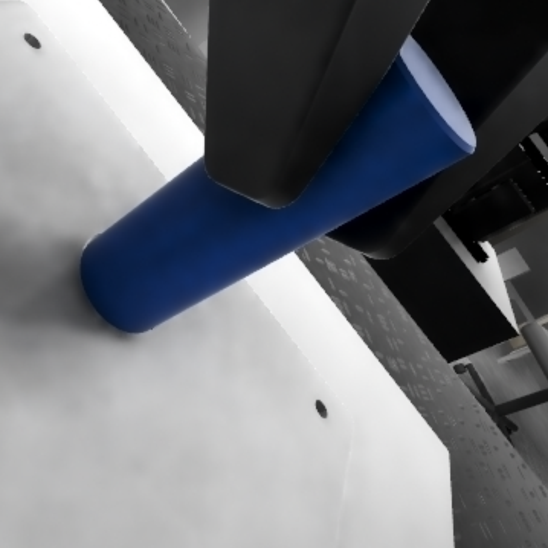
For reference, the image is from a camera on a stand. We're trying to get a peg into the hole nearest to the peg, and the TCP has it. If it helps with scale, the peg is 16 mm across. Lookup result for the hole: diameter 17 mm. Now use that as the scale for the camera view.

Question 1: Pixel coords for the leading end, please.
[121, 284]
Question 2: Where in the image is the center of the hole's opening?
[126, 280]
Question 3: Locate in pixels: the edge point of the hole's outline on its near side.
[96, 301]
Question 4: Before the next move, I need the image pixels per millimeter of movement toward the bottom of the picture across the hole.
6.3
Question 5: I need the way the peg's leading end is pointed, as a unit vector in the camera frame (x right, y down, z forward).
[-0.65, 0.45, 0.61]
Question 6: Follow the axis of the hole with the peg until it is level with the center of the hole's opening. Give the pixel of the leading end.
[114, 289]
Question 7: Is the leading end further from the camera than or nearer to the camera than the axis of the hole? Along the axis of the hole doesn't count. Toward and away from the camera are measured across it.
Nearer
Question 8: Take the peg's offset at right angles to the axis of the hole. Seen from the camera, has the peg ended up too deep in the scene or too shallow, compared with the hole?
Too shallow
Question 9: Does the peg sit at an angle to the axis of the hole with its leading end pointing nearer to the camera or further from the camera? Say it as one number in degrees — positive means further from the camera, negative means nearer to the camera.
5
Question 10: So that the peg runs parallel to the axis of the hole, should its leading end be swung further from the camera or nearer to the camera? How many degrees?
5 degrees nearer
